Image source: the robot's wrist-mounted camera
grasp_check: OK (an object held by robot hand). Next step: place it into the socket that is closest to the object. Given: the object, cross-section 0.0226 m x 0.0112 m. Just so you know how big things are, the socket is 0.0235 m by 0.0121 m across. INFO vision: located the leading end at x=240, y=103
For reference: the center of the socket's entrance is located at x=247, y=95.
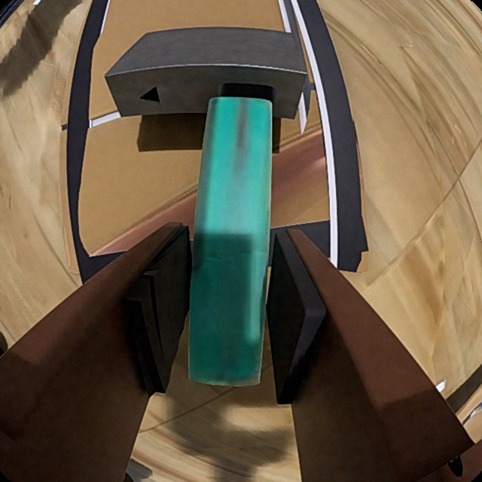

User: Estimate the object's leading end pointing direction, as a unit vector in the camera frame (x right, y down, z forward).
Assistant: [0.06, -0.99, 0.09]
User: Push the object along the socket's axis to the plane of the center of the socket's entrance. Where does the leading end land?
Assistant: x=241, y=91
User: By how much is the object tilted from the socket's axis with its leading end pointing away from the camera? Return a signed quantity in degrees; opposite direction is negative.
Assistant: -15.1
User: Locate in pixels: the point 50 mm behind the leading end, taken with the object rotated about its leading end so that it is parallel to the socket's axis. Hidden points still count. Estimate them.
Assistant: x=230, y=225
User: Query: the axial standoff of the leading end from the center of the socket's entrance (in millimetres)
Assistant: 9 mm
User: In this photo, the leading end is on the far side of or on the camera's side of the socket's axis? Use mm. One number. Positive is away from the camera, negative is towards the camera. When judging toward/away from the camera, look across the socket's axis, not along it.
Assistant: -2
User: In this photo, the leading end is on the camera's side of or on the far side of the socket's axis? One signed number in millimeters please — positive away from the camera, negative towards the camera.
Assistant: -2
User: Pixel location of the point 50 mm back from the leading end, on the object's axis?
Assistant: x=231, y=237
